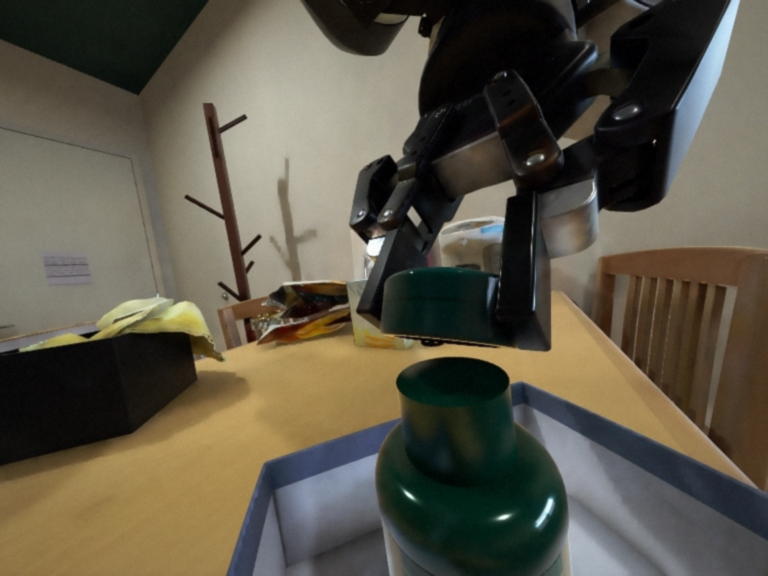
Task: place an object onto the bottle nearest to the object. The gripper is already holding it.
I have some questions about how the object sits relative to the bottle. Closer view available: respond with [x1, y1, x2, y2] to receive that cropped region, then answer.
[350, 240, 580, 470]
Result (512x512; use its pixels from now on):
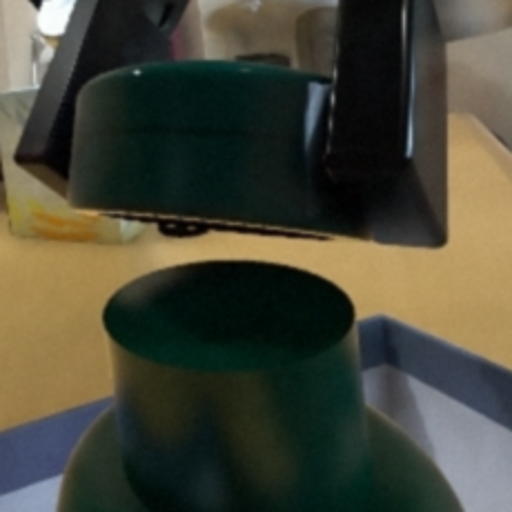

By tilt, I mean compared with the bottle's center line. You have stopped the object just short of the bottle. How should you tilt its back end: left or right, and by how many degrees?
Left, 10°

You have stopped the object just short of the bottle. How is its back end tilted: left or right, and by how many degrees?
Right, 10°

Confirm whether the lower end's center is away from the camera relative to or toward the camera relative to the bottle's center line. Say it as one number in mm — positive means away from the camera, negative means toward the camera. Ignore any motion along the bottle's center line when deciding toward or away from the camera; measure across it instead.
4.6

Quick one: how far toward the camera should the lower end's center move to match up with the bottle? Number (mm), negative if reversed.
4.6

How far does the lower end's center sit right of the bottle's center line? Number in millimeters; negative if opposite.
-0.2

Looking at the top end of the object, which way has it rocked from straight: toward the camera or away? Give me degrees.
Away from the camera, 19°

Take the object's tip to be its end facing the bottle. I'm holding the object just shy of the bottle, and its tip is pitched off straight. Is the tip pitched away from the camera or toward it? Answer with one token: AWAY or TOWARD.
TOWARD
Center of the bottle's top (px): (221, 303)
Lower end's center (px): (210, 226)
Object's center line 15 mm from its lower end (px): (215, 119)
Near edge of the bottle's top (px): (229, 372)
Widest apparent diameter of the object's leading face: 310 px
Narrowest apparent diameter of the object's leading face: 12 px
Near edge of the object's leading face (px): (221, 221)
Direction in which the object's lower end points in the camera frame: [-0.11, 0.97, -0.22]
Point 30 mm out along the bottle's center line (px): (192, 73)
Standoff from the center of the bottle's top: 8.8 mm
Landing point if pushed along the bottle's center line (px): (217, 289)
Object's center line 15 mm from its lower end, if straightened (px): (196, 118)
